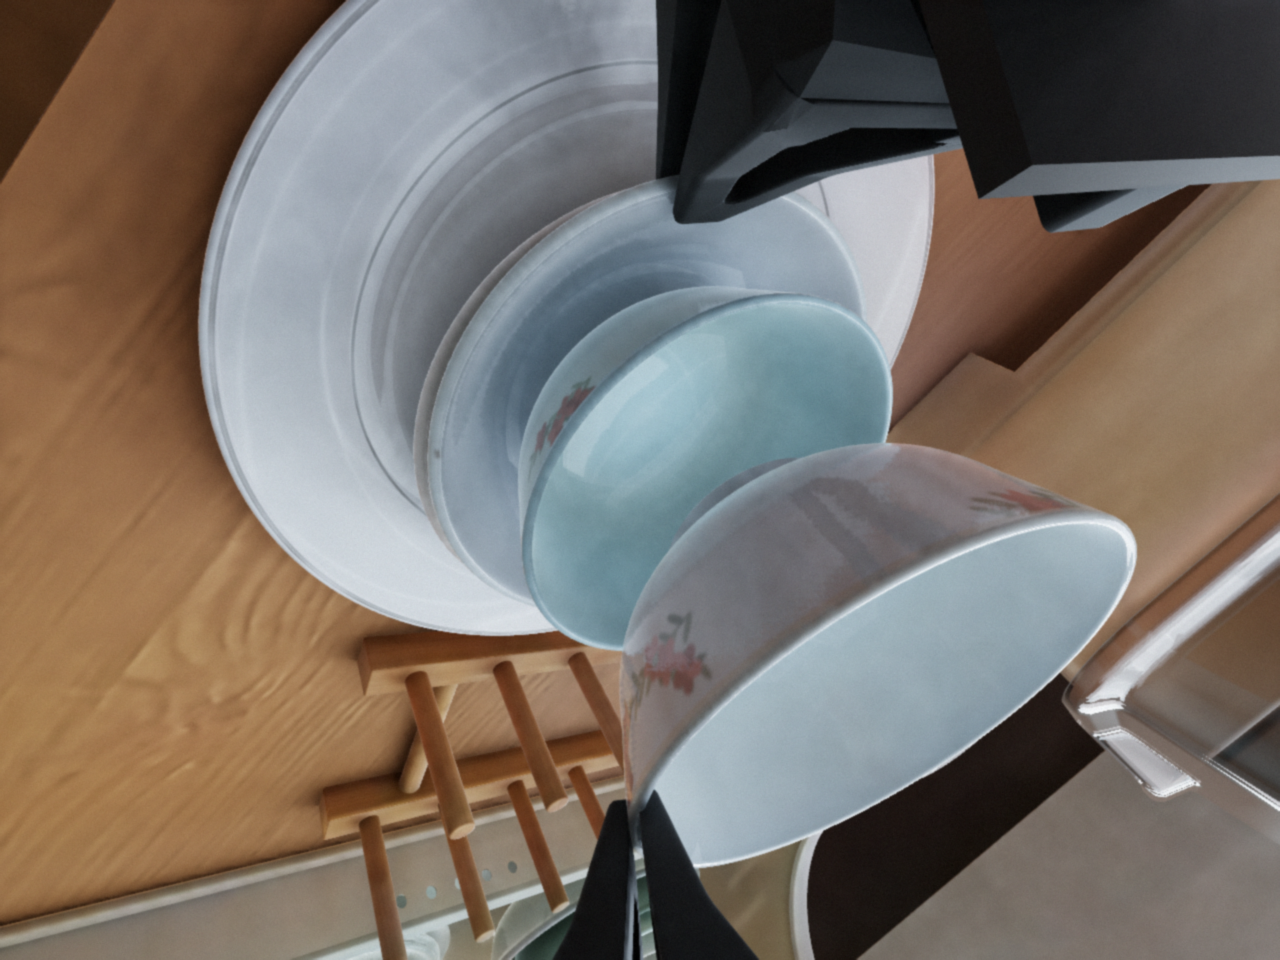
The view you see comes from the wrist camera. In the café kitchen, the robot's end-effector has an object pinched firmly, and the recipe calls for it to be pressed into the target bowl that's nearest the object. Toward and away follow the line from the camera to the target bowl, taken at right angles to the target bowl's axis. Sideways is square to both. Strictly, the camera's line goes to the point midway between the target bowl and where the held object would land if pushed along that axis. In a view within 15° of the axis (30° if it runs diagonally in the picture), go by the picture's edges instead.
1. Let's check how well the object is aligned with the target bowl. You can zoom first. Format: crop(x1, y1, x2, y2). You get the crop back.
crop(370, 180, 1050, 860)
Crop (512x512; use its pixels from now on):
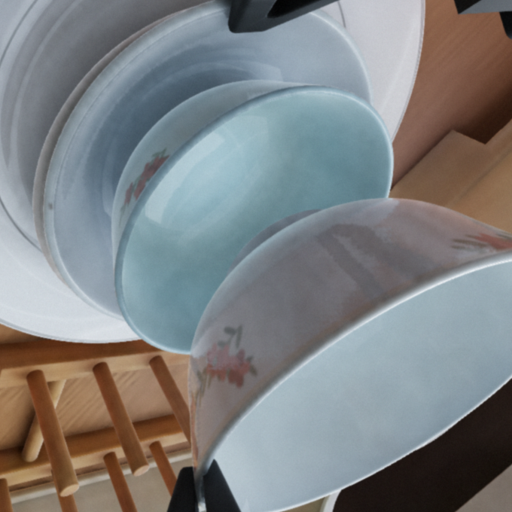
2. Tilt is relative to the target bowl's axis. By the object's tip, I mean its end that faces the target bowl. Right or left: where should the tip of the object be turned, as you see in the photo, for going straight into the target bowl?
left
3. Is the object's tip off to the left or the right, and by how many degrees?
The right, 5.3°
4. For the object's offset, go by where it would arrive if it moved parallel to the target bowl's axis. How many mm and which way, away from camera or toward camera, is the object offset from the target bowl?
5 mm away from the camera.
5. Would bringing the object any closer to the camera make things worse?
No
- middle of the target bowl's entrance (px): [267, 238]
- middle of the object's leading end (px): [289, 265]
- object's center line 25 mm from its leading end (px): [327, 318]
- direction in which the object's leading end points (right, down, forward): [-0.37, -0.63, 0.68]
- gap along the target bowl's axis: 12 mm
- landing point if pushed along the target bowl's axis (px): [271, 245]
